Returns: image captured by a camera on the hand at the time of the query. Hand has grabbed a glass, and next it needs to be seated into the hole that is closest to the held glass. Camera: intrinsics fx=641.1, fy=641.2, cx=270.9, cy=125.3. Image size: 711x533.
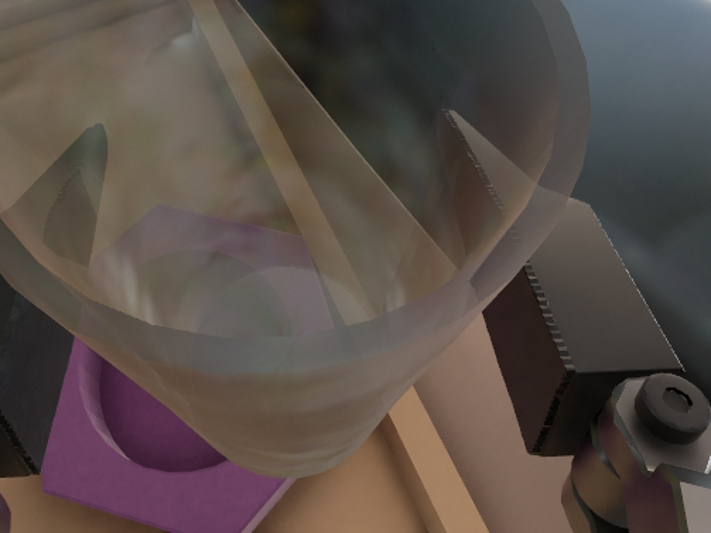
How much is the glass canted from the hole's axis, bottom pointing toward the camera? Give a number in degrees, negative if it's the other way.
-0.7
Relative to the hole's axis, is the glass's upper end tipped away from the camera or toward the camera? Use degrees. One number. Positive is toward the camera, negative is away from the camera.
0.7
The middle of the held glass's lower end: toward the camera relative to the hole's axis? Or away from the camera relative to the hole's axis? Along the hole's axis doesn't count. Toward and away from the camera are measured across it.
Toward
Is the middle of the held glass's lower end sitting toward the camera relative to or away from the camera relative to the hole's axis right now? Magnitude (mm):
Toward, 13.1 mm
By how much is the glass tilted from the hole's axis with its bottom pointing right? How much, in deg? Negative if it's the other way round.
0.8
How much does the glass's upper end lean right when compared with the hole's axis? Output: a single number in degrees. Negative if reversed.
-0.8
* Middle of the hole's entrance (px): (186, 350)
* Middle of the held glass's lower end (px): (285, 362)
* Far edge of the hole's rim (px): (164, 254)
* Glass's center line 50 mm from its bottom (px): (281, 307)
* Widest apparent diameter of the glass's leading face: 214 px
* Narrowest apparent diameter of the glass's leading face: 204 px
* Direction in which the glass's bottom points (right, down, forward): [0.04, 0.56, 0.83]
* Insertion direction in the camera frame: [0.03, 0.57, 0.82]
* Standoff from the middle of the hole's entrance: 3.0 mm
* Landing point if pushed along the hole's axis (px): (286, 365)
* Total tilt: 1.0°
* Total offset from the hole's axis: 30.1 mm
